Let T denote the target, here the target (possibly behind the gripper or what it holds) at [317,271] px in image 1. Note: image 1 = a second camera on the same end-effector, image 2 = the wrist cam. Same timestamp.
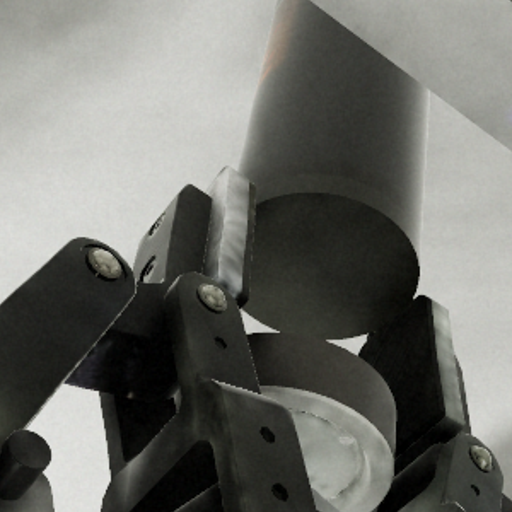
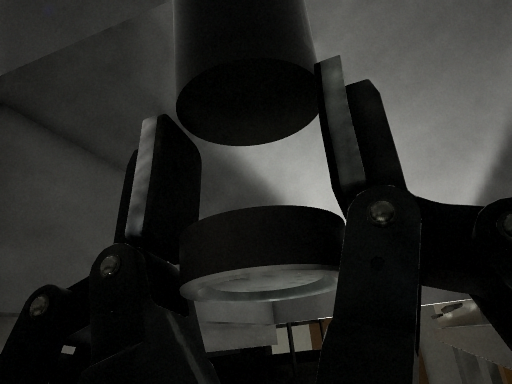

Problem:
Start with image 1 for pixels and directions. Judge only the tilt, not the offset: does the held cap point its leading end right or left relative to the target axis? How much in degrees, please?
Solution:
left, 0.7°
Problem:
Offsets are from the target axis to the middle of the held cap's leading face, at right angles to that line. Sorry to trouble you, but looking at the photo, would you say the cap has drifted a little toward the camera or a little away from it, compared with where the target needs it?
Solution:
away
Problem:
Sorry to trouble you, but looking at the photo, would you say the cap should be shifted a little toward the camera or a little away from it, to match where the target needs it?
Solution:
toward
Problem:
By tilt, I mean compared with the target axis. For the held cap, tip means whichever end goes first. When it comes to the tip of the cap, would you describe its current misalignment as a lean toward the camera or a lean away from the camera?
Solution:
Away
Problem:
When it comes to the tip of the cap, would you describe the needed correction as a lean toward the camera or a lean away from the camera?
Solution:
Toward
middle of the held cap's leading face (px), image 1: (283, 411)
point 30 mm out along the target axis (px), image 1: (303, 386)
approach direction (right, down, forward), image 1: [0.11, -0.77, 0.63]
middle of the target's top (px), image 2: (250, 109)
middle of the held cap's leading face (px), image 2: (262, 236)
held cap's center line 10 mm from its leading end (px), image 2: (266, 276)
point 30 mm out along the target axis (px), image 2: (262, 212)
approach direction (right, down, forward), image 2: [-0.10, -0.92, 0.38]
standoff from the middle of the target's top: 35.1 mm
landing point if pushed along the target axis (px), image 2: (249, 116)
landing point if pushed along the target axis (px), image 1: (302, 275)
